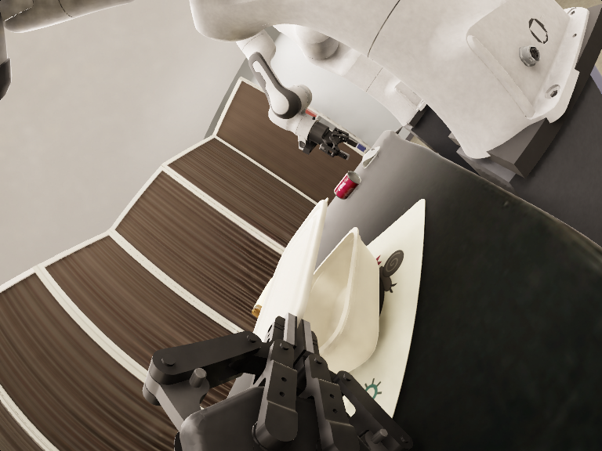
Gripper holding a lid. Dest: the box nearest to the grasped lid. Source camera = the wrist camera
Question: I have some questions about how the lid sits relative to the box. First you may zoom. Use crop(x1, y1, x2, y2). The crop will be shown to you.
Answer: crop(110, 120, 400, 410)
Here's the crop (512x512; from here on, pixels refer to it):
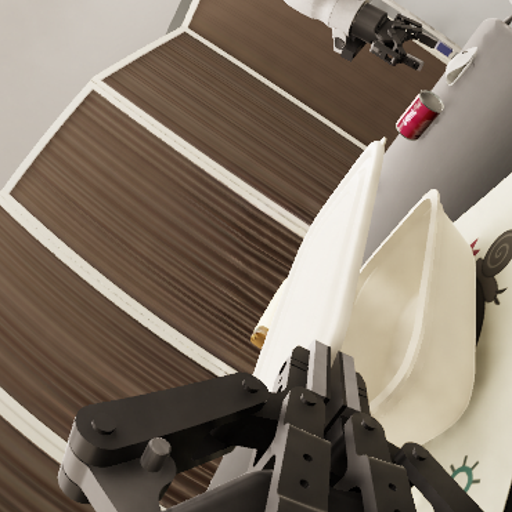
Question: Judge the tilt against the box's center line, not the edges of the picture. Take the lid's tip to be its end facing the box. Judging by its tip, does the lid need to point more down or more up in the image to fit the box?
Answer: down
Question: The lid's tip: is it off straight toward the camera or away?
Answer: Away, by 5°.
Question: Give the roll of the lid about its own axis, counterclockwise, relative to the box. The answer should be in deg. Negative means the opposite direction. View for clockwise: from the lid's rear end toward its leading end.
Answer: -8
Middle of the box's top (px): (368, 312)
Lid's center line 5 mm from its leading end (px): (310, 280)
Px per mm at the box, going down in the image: 1.7
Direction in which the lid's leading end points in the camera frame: [0.86, 0.48, 0.15]
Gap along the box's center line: 34.5 mm
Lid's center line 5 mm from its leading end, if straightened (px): (311, 279)
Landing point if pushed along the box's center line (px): (366, 315)
